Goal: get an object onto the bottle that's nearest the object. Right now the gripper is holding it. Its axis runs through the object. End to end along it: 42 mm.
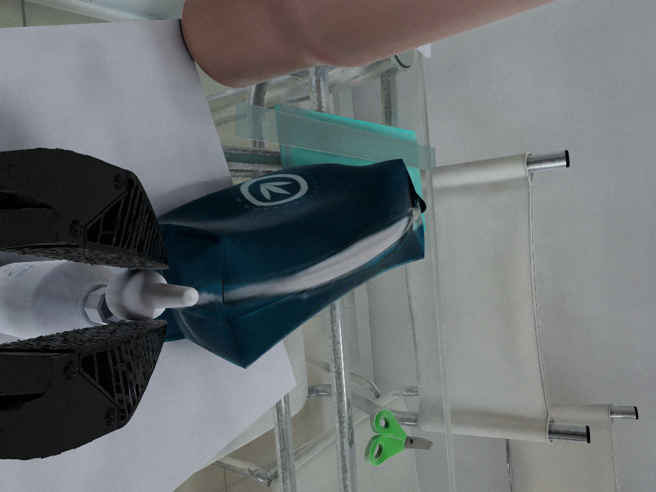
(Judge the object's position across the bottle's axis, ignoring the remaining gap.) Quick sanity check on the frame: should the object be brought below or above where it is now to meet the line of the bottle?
Below
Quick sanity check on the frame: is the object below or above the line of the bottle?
Above
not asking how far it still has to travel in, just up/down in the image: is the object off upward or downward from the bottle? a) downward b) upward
b
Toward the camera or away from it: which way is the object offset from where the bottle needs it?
Away
